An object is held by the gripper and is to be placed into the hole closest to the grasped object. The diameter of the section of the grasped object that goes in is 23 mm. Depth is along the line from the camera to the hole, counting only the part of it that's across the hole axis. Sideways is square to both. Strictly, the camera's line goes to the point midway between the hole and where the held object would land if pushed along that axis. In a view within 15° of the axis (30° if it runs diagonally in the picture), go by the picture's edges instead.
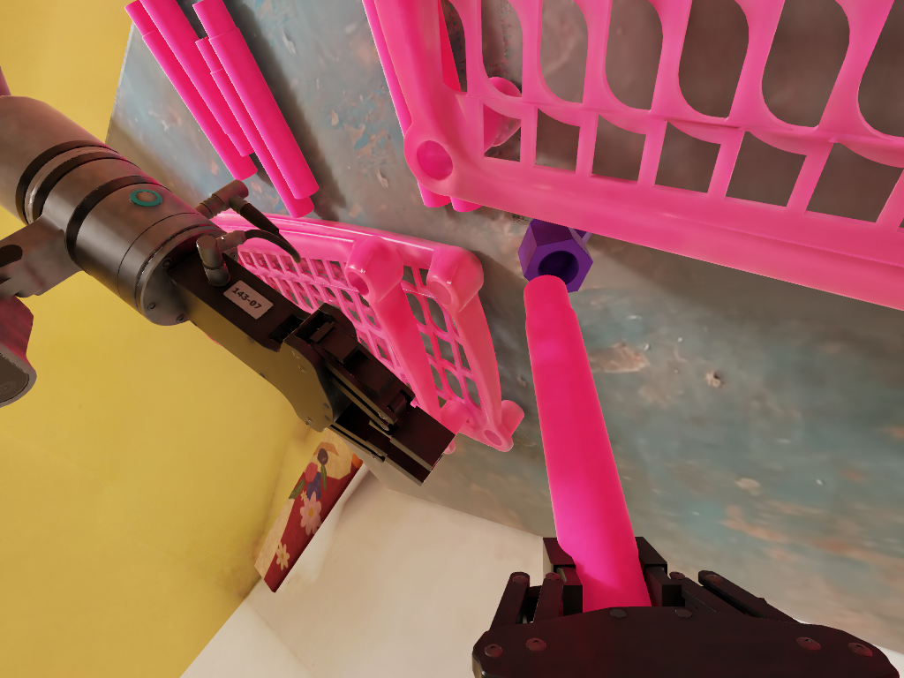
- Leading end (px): [544, 291]
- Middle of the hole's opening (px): [558, 269]
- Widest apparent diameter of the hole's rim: 42 px
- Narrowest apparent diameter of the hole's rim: 35 px
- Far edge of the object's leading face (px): [550, 306]
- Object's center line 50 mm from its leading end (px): [558, 359]
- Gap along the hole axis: 33.0 mm
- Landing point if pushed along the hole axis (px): [535, 262]
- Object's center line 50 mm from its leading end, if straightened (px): [561, 347]
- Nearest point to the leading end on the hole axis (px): [569, 298]

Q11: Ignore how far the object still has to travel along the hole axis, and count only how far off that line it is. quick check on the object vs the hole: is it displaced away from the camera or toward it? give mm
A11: toward the camera, 9.6 mm

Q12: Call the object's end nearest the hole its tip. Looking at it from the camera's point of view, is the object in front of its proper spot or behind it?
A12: front

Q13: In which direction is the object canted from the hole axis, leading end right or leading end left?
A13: Right

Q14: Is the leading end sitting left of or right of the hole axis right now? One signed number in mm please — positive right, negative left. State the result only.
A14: -11.0

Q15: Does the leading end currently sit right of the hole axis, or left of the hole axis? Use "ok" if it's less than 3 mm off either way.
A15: Left

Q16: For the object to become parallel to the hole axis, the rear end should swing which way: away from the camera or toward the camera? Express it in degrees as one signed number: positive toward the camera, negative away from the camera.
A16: 8

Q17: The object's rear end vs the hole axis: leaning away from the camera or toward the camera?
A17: Away
